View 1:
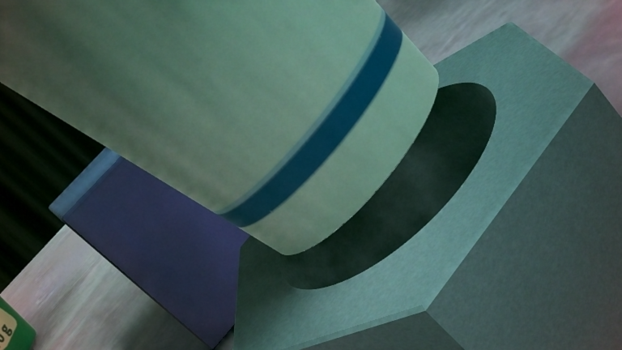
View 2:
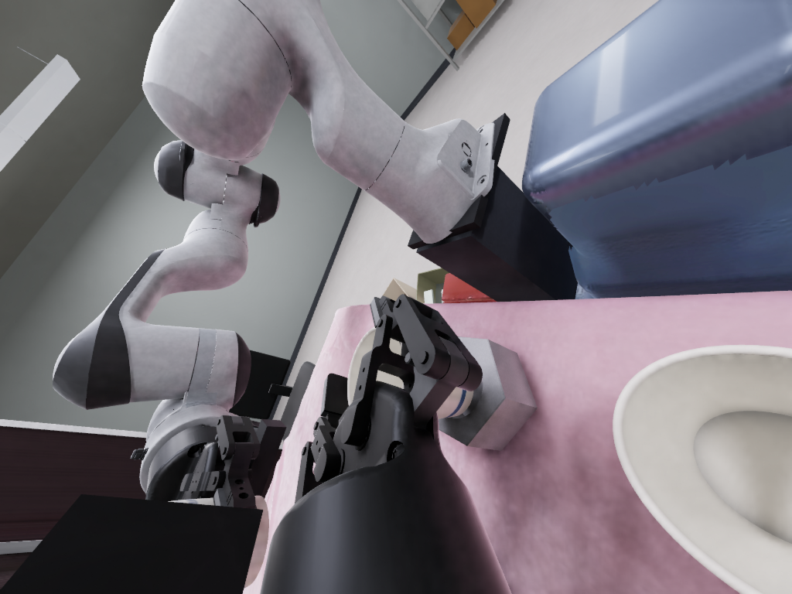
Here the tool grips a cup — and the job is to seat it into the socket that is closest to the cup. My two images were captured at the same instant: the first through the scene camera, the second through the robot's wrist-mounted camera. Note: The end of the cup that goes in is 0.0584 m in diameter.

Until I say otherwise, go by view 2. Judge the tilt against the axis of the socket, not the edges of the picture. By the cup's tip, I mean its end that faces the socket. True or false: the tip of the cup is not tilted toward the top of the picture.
False

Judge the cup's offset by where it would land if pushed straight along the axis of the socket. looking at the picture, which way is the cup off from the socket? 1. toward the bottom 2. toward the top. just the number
1

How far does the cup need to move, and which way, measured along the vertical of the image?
3.5 mm toward the top

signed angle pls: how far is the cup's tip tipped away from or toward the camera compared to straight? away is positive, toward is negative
+5°

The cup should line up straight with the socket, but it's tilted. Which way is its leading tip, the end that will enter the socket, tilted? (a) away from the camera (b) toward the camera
a
